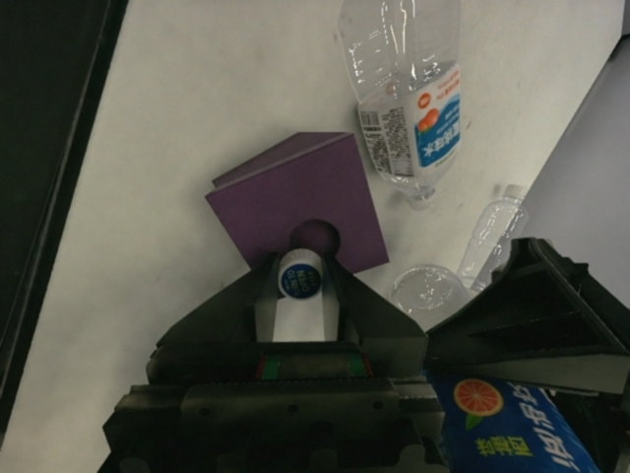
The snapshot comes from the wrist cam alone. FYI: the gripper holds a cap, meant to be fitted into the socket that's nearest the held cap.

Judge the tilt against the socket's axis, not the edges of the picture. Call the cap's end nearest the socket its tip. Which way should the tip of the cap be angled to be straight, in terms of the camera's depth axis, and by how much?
Toward the camera, 6°
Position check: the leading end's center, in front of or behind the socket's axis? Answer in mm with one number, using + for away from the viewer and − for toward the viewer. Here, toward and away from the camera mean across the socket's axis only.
17.2
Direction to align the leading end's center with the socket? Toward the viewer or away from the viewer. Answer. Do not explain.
toward
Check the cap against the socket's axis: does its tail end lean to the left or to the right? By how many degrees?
0°
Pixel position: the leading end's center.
[301, 269]
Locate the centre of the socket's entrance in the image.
[314, 243]
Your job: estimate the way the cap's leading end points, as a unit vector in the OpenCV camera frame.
[-0.05, -0.35, 0.93]
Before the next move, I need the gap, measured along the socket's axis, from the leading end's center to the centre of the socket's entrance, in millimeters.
4.1
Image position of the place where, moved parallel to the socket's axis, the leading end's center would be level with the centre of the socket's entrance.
[301, 265]
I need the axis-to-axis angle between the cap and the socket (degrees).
6
